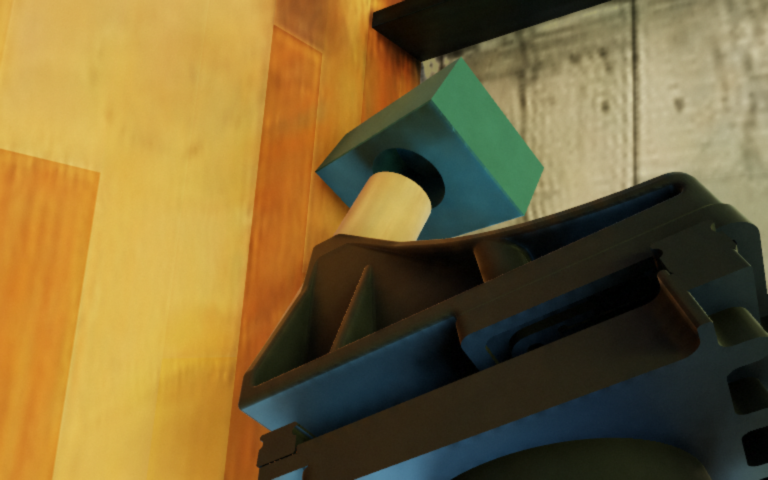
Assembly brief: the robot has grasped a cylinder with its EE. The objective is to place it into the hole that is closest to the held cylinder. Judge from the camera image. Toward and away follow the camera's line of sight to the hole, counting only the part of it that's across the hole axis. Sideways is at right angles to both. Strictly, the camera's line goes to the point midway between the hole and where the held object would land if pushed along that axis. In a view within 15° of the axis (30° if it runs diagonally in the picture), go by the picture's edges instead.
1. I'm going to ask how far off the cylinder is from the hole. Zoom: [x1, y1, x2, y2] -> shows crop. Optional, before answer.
[360, 110, 490, 240]
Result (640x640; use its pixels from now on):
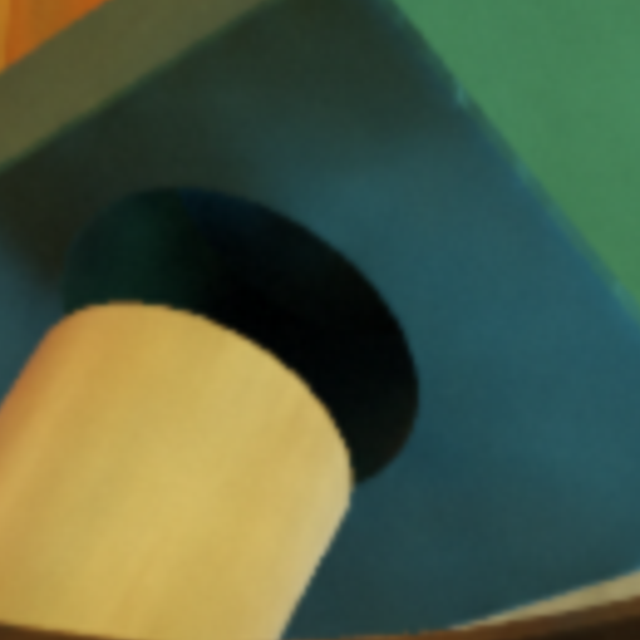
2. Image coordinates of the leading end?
(193, 425)
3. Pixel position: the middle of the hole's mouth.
(235, 348)
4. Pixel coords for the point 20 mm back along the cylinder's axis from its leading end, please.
(91, 605)
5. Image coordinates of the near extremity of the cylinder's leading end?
(252, 336)
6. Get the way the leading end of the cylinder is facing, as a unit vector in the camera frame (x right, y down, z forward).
[0.42, -0.76, 0.50]
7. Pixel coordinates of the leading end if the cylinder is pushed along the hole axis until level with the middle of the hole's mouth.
(242, 350)
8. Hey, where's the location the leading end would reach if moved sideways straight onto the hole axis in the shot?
(187, 423)
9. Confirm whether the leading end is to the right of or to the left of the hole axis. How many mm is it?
right, 0.6 mm
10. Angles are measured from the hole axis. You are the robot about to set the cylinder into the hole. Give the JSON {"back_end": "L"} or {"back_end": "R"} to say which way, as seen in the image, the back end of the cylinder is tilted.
{"back_end": "R"}
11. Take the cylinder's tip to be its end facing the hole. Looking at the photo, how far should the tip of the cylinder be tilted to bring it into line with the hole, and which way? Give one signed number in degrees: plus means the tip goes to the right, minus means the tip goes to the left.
2°
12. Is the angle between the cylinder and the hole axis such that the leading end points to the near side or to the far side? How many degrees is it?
near side, 4°
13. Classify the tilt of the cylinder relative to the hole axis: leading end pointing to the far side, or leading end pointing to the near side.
near side
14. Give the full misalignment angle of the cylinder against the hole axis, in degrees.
5°
